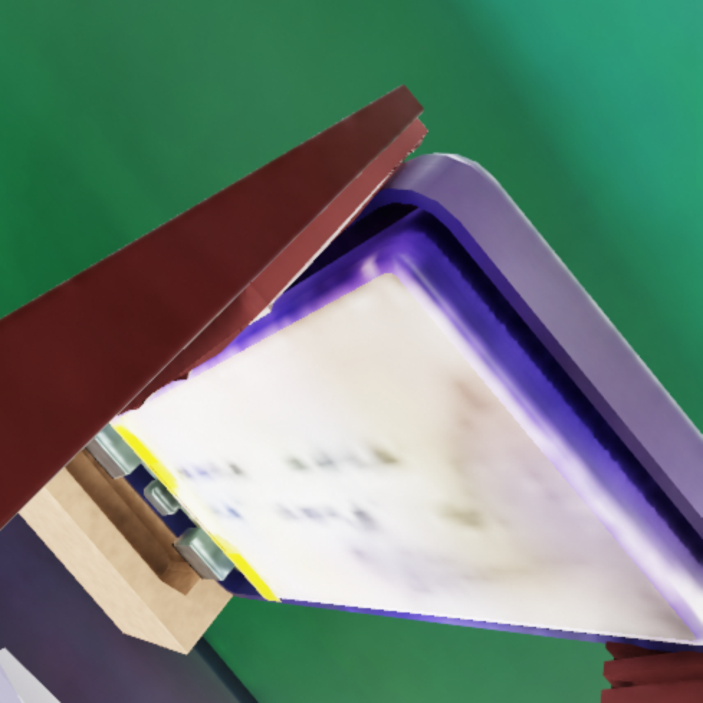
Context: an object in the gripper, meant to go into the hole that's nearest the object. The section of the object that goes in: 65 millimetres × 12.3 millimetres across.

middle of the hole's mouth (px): (125, 499)
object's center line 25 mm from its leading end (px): (193, 489)
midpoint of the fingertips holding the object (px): (531, 380)
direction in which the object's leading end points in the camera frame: [-0.44, 0.30, 0.84]
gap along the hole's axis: 24.3 mm
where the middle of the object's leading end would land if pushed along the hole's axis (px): (123, 499)
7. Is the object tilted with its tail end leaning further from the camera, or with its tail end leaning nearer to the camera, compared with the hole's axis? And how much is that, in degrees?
nearer, 4 degrees
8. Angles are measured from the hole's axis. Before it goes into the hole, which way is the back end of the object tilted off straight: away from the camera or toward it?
The back end is tilted 4° toward the camera.
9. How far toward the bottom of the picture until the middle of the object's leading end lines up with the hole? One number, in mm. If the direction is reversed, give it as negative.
0.2
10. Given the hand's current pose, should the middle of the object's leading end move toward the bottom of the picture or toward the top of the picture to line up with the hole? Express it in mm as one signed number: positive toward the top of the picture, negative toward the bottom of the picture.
-0.2
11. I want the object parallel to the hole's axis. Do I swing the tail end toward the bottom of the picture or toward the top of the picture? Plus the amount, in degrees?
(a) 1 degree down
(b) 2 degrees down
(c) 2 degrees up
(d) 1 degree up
b
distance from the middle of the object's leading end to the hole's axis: 0.4 mm
